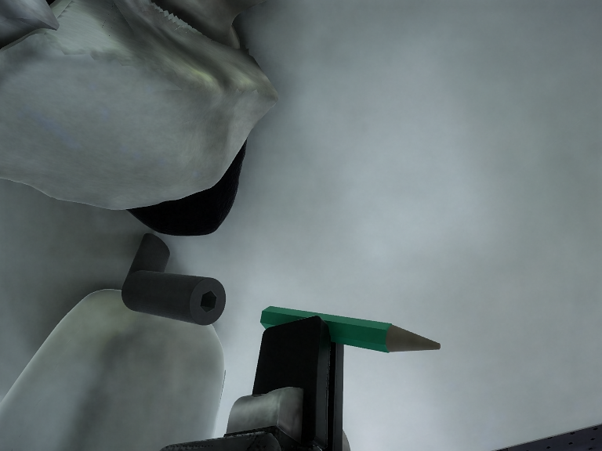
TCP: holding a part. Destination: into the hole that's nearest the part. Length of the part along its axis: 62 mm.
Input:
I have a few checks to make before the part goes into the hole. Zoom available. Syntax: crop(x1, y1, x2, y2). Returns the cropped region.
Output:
crop(170, 260, 310, 400)
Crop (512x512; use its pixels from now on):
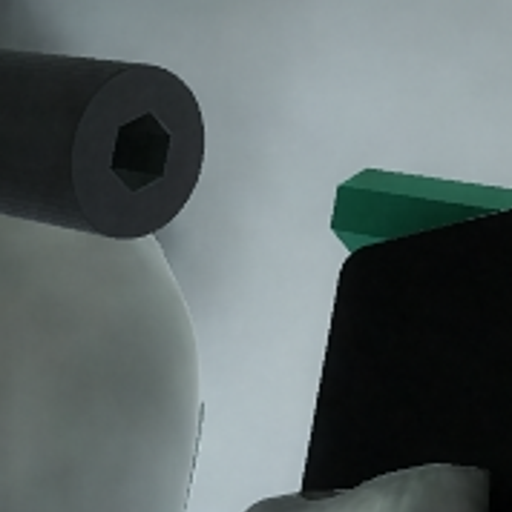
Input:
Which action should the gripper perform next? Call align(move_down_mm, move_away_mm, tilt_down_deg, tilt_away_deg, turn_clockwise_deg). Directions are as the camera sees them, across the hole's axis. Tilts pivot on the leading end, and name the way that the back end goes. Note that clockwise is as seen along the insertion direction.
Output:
align(-2.3, 2.4, 0, 0, 0)
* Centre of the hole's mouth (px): (141, 151)
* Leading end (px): (355, 210)
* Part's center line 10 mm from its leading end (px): (435, 223)
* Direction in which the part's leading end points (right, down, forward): [-0.80, 0.01, 0.60]
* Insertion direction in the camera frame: [-0.80, 0.00, 0.60]
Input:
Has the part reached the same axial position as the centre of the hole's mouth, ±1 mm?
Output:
No
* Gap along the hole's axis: 34.8 mm
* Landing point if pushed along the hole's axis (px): (120, 170)
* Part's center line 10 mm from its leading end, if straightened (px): (435, 223)
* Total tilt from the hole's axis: 0°
